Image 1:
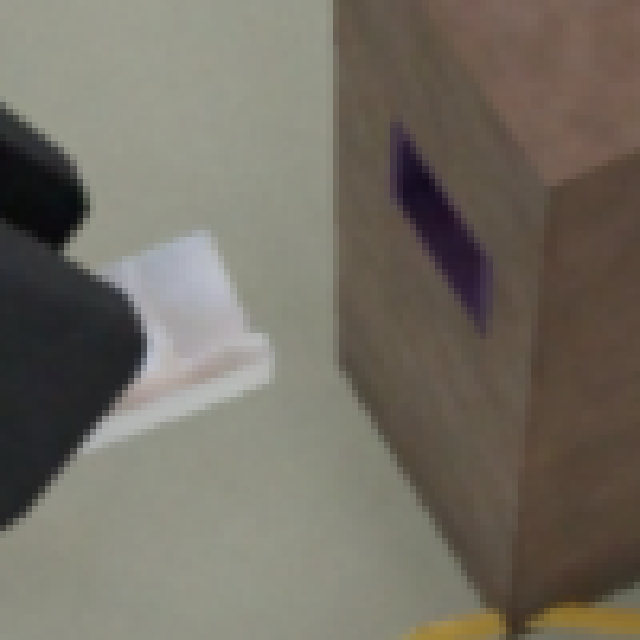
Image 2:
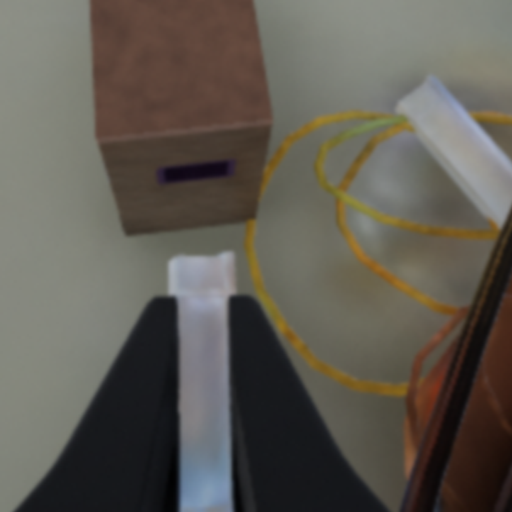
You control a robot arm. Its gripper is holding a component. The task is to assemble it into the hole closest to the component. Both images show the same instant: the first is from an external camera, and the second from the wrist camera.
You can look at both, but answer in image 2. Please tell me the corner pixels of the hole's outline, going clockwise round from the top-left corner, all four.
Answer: (163, 168), (228, 161), (227, 175), (165, 182)
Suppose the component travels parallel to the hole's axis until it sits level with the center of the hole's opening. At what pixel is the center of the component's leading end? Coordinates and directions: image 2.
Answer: (192, 172)
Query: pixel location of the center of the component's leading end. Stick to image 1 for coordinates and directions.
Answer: (246, 301)
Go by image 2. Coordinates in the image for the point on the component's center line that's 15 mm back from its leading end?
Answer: (203, 387)
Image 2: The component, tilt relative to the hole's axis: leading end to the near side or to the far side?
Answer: Near side
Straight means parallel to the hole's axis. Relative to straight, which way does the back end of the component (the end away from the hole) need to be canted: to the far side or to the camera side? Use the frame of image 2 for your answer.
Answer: Camera side
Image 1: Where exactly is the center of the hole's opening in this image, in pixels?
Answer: (439, 227)
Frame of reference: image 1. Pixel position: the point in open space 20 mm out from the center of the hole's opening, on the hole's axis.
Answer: (74, 381)
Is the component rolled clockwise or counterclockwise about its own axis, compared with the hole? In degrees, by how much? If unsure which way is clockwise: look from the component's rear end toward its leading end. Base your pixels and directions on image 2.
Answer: 16.3° clockwise
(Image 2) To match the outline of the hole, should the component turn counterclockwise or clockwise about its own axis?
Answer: Counterclockwise
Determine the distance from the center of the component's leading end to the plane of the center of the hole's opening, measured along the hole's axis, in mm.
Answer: 10.5
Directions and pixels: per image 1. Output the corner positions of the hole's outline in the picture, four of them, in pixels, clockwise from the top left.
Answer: (400, 130), (482, 256), (478, 323), (398, 200)
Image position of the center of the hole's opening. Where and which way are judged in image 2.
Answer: (196, 172)
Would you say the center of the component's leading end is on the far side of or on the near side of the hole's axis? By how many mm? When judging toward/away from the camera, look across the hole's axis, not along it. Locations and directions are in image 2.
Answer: 0.1 mm to the far side
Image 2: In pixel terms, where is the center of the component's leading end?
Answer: (201, 253)
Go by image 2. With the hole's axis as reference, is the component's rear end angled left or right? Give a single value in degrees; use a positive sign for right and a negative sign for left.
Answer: -5.5
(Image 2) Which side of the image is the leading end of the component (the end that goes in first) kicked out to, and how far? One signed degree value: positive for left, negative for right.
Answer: -5.5°
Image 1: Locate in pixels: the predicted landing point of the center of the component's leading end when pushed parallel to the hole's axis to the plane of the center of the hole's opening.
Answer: (435, 222)
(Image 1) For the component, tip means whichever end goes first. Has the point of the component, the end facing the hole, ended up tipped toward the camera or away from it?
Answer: Toward the camera
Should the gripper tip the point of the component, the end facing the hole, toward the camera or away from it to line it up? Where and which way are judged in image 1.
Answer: Away from it
